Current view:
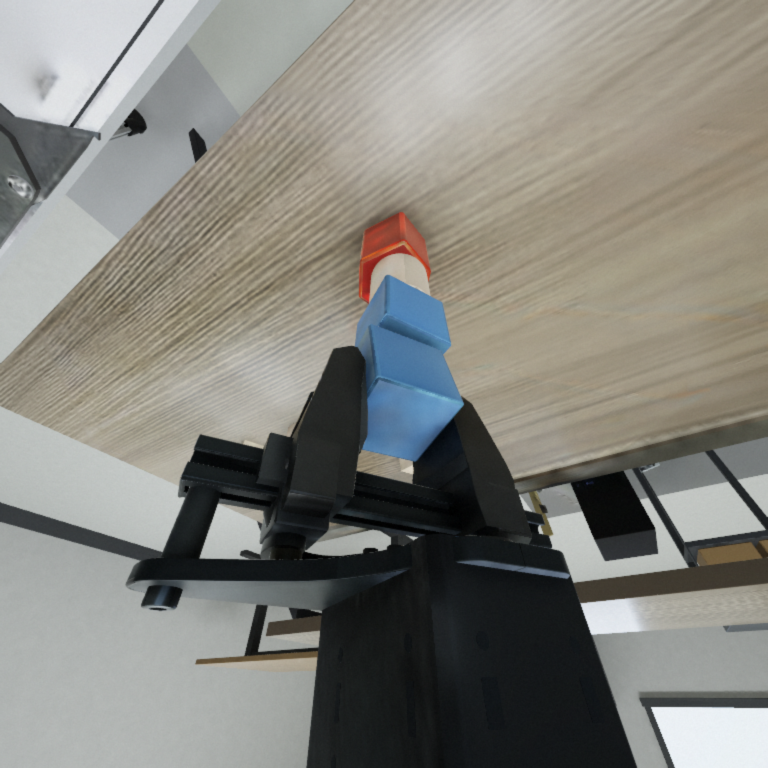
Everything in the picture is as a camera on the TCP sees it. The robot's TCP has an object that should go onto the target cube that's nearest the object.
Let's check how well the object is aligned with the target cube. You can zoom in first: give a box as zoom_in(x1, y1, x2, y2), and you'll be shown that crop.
zoom_in(290, 290, 500, 500)
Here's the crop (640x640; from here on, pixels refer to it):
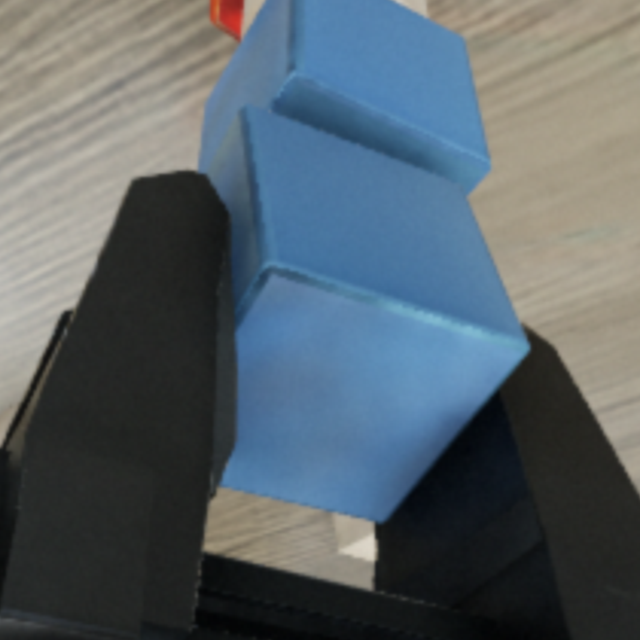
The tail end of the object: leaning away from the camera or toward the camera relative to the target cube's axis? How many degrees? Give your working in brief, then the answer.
If it were straight, the object would be seen about 43° from end-on
It's seen about 38° from end-on
Its tail end leans 43 - 38 = 5° toward the camera, so its leading end points away from the camera
Answer: Toward, 5°
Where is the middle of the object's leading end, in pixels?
(300, 238)
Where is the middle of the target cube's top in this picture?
(336, 204)
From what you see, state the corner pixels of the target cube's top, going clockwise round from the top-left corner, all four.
(293, 70), (498, 167), (370, 311), (184, 238)
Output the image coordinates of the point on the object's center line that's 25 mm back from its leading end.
(329, 384)
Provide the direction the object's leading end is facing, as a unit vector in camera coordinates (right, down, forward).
[-0.11, -0.64, 0.76]
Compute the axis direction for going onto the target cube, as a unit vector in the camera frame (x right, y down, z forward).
[0.01, -0.71, 0.70]
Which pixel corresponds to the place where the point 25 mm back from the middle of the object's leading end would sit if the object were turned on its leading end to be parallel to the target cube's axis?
(300, 399)
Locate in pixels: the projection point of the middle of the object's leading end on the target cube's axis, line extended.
(337, 235)
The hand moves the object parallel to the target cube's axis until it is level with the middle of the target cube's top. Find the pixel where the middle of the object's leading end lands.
(300, 207)
